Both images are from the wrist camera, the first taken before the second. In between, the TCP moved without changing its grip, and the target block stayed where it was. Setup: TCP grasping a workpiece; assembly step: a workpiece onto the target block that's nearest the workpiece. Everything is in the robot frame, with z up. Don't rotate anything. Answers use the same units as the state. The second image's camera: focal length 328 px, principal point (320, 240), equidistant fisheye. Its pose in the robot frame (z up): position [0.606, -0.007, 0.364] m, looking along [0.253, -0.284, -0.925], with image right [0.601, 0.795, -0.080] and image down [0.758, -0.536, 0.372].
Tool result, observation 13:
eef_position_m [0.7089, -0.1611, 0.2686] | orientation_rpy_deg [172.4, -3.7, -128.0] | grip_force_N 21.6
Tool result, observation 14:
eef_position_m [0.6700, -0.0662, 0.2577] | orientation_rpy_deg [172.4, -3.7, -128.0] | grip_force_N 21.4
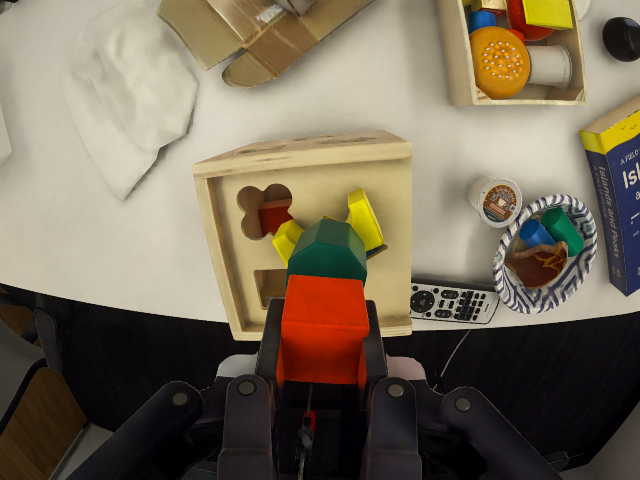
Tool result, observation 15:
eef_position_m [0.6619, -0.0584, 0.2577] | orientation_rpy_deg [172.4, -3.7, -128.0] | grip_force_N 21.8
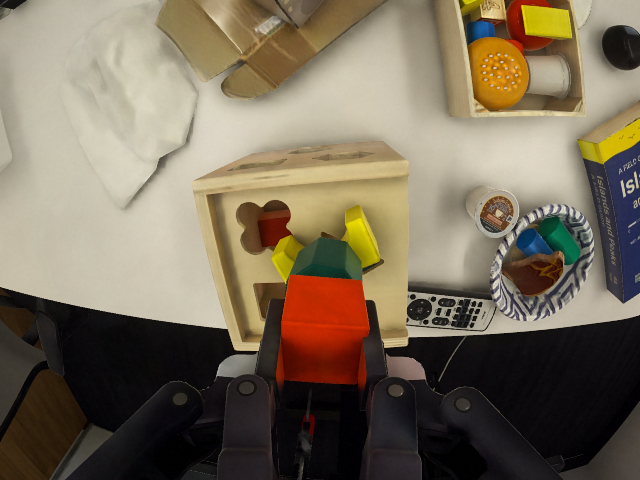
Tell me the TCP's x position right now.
0.6619
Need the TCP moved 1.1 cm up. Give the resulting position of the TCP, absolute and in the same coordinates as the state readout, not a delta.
[0.6619, -0.0584, 0.2687]
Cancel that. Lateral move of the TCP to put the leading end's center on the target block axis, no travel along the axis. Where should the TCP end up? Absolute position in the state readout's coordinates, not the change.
[0.6705, -0.0672, 0.2577]
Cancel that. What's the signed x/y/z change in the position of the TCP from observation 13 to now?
[-0.0470, 0.1027, -0.0109]
